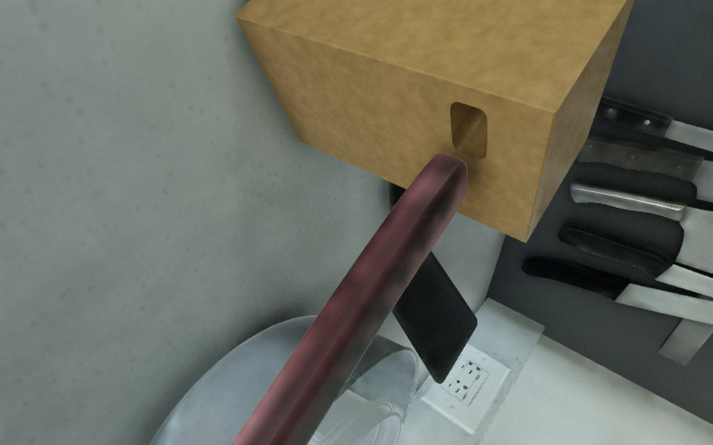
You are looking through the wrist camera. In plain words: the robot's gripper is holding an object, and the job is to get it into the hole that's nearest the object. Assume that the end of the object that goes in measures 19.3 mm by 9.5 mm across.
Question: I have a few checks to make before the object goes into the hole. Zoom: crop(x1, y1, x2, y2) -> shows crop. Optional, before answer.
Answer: crop(290, 40, 670, 420)
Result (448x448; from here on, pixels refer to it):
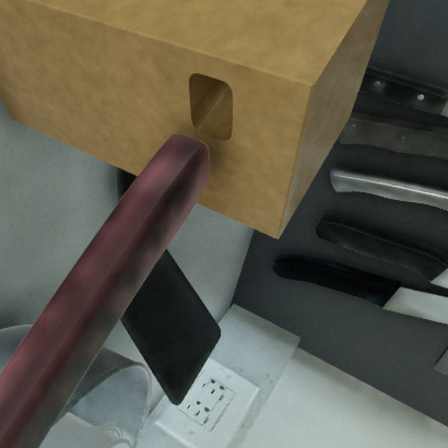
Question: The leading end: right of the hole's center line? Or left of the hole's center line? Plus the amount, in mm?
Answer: 2.7 mm right
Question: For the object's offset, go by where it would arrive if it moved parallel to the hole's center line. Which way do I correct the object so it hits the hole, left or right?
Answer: left
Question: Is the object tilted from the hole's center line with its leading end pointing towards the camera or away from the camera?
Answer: Towards
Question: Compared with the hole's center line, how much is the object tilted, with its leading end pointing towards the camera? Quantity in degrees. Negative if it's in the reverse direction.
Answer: +4.4
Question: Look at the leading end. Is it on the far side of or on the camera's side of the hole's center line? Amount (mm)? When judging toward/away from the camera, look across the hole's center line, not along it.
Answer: 3.3 mm to the camera's side
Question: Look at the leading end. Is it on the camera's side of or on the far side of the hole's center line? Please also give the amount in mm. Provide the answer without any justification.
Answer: 3.3 mm to the camera's side
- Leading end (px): (197, 148)
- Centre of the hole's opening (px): (210, 108)
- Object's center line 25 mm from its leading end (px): (134, 239)
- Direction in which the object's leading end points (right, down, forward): [0.58, -0.79, 0.22]
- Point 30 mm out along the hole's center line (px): (142, 206)
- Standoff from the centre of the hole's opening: 12.7 mm
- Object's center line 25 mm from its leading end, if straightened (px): (136, 237)
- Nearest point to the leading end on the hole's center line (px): (183, 148)
